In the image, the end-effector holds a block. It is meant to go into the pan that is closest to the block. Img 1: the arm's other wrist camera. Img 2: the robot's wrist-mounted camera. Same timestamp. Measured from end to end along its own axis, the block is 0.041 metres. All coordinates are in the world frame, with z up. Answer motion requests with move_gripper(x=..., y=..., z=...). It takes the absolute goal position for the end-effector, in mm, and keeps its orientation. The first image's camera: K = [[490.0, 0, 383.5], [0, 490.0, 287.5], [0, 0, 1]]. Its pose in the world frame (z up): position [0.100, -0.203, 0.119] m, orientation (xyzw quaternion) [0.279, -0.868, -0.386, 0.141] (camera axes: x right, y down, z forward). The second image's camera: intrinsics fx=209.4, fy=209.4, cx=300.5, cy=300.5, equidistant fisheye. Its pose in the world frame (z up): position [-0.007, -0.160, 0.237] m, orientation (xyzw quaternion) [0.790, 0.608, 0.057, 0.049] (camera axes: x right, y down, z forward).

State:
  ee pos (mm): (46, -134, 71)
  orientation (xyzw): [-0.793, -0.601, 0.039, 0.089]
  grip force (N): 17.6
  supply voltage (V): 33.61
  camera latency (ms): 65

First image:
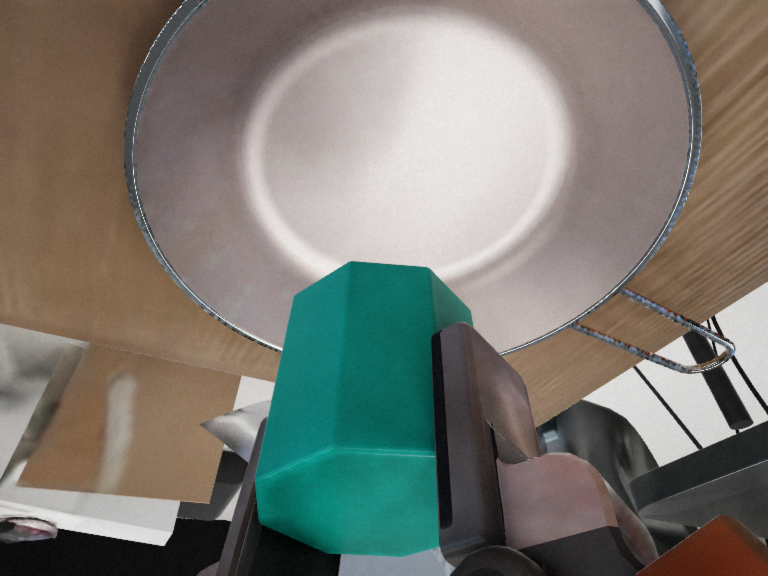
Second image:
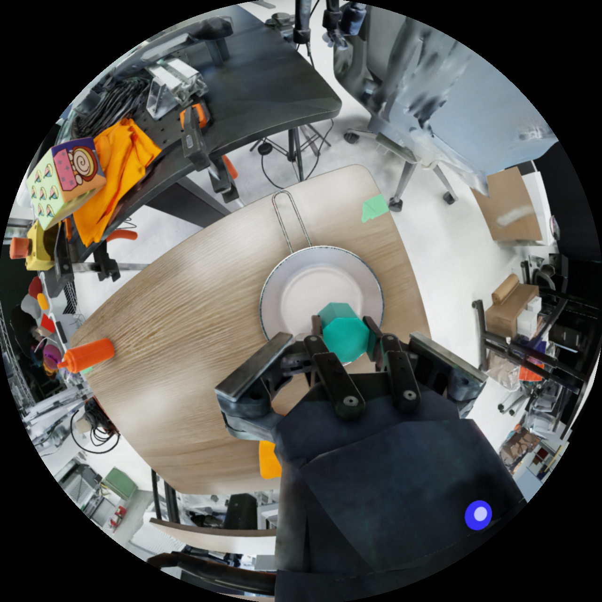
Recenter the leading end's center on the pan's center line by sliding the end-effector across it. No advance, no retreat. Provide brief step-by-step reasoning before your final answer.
Now at (46, -134, 71)
Move by (-5, -7, 0)
x: 46 - 5 = 41
y: -134 - 7 = -141
z: 71 + 0 = 71
=> move_gripper(x=41, y=-141, z=71)
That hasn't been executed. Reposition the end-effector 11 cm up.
move_gripper(x=46, y=-134, z=181)
